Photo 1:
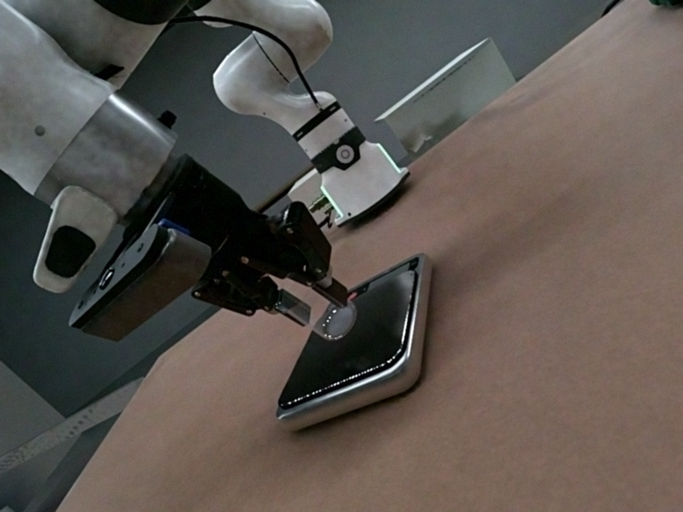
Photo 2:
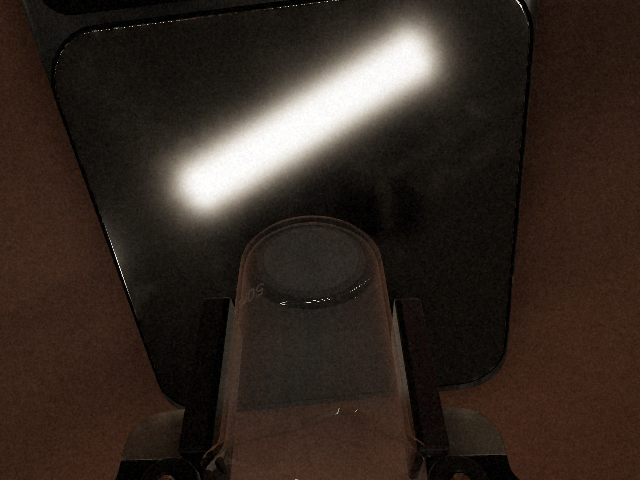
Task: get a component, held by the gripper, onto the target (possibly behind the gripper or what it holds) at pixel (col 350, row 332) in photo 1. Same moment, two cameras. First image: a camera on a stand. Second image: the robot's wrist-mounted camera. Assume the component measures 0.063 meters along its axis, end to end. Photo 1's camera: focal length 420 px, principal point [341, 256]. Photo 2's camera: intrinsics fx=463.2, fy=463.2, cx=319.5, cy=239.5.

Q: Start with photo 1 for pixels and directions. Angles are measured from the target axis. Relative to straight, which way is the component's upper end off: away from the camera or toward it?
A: Its upper end is off toward the camera.
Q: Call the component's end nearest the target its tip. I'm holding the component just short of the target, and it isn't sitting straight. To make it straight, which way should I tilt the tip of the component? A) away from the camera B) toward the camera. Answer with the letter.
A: B
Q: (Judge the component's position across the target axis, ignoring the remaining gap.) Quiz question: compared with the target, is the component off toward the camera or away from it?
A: Away from it
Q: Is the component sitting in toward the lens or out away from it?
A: out
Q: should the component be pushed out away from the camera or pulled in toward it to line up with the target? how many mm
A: pulled in toward the camera, 0.9 mm
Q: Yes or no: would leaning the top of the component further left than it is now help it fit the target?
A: no
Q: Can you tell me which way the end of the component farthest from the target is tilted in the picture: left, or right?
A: Left
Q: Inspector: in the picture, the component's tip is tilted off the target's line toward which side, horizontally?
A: Right
